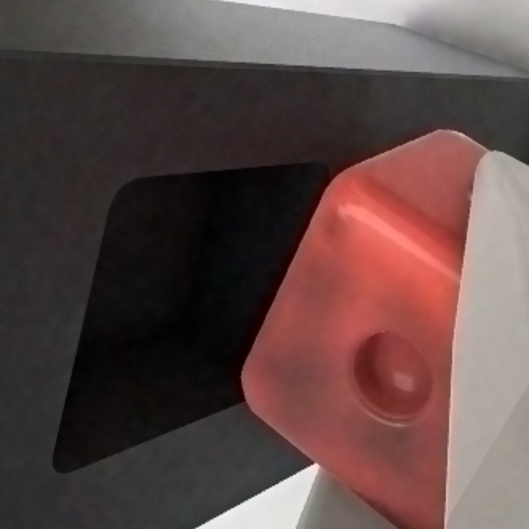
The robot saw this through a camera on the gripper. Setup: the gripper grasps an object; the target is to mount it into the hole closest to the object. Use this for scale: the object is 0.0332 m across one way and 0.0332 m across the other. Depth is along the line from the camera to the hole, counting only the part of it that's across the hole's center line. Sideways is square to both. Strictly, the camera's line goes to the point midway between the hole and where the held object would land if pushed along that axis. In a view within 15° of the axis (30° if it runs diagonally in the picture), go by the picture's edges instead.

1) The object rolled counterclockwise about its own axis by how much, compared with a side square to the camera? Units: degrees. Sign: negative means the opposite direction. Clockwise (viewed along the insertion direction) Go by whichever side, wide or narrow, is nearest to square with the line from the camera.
30

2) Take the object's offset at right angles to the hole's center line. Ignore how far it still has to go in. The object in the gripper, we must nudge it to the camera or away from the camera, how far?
To the camera, 9.4 mm.

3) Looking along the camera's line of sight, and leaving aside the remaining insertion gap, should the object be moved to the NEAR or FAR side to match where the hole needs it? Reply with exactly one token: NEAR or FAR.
NEAR

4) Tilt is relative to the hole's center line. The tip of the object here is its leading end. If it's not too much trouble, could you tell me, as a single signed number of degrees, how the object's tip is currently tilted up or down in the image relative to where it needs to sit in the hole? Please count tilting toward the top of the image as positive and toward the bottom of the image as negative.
+5°

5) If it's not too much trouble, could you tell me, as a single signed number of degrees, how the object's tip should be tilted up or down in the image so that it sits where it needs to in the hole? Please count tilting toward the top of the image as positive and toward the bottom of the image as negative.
-5°

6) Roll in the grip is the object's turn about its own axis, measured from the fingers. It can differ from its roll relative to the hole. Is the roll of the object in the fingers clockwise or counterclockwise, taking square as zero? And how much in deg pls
7 degrees counterclockwise

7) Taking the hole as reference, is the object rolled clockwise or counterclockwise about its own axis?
Counterclockwise

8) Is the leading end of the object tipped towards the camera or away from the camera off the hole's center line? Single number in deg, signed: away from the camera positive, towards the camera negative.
-16

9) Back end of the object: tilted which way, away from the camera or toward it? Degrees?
Away from the camera, 16°

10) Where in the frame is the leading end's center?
[343, 244]

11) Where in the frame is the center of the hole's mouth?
[207, 302]

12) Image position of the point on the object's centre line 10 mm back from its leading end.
[405, 288]

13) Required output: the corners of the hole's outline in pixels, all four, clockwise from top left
[115, 179], [334, 160], [273, 389], [46, 482]

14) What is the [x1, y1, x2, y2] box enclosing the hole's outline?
[46, 160, 334, 482]

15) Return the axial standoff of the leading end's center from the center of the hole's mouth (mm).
6.4

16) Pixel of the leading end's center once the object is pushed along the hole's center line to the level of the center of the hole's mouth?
[307, 225]
